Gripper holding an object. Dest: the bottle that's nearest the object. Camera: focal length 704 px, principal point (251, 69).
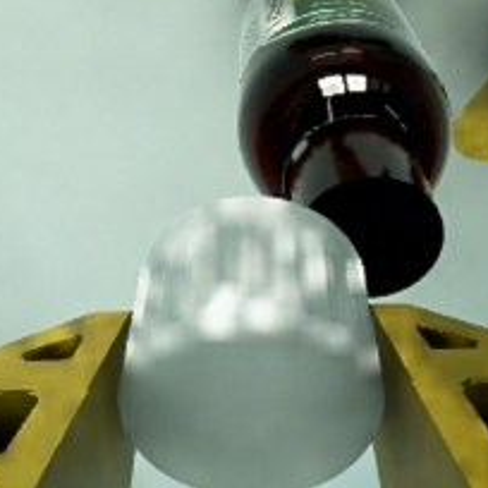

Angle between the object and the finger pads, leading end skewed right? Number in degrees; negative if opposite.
1
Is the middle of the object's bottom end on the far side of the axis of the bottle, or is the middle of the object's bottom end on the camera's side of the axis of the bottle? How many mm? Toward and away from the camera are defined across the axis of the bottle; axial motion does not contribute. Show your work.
Leading end at (252, 288), bottle at (369, 240)
Gap along the axis ≈ 25.4 mm
Pushed straight on, it lands at (252, 184)
Its miss has a component of 68.1 px towards the camera
Scale that way ≈ 4.95 px/mm
Offset = 68.1 / 4.95 = 13.8 mm
So: 13.8 mm to the camera's side
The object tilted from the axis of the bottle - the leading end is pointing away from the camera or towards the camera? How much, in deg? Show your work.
If it were straight, the object would be seen about 40° from end-on
It's seen about 42° from end-on
Its tail end leans 42 - 40 = 2° away from the camera, so its leading end points towards the camera
So: 2 degrees towards
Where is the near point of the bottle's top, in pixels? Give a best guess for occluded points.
(364, 176)
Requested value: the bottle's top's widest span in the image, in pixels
149
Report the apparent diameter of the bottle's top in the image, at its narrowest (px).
121
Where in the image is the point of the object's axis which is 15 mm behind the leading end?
(251, 380)
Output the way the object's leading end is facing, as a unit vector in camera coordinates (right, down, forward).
[0.01, -0.42, 0.91]
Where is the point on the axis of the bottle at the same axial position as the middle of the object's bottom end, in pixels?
(396, 352)
